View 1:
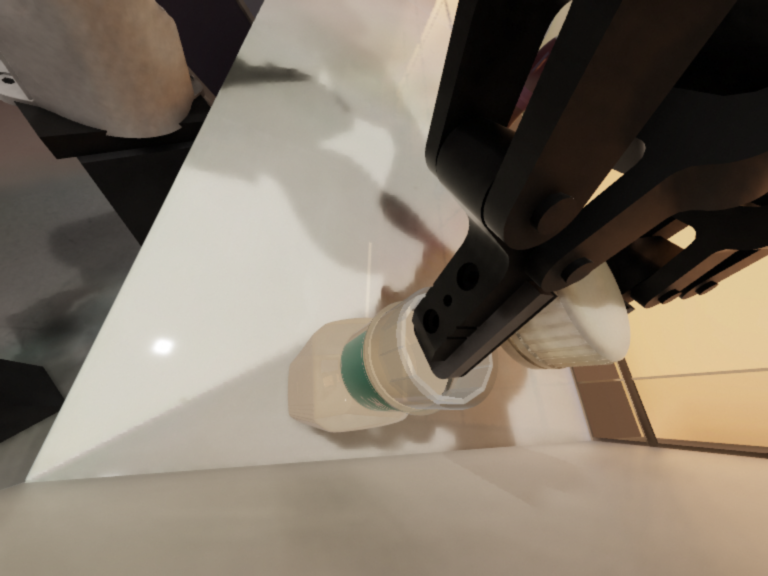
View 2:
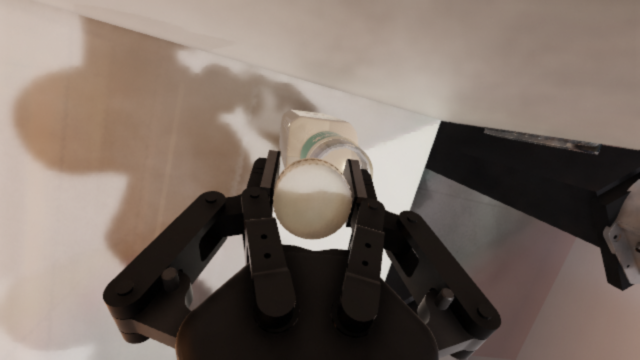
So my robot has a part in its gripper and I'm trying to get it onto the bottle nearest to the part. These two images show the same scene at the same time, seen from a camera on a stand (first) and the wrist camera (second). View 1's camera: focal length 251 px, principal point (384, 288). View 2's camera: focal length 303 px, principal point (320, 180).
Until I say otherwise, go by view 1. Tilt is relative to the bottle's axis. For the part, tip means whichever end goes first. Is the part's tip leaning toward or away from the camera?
It's leaning toward the camera.
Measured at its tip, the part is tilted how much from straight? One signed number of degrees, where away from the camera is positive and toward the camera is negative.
-5°
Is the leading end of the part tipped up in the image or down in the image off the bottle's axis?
up
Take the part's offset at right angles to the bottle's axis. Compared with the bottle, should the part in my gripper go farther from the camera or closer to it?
It should go closer to the camera.
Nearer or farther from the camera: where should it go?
nearer
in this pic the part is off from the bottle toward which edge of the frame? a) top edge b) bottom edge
a
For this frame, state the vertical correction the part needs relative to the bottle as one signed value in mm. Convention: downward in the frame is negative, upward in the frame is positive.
-4 mm
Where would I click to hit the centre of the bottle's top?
(450, 342)
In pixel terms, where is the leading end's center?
(520, 302)
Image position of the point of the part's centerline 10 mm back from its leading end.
(553, 293)
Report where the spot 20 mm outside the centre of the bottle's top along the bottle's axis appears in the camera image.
(500, 325)
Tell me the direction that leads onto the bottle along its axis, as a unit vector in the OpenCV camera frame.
[-0.42, 0.39, 0.82]
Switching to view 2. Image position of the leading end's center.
(311, 194)
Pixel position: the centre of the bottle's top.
(342, 175)
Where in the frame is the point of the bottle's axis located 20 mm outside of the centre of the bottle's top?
(351, 184)
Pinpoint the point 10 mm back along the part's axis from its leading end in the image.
(312, 198)
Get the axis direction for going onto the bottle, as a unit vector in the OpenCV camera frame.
[-0.17, -0.27, 0.95]
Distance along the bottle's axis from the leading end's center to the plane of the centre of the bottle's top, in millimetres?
14 mm
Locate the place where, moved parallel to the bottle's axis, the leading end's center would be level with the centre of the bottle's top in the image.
(308, 187)
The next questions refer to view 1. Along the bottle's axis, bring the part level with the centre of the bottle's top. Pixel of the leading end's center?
(488, 314)
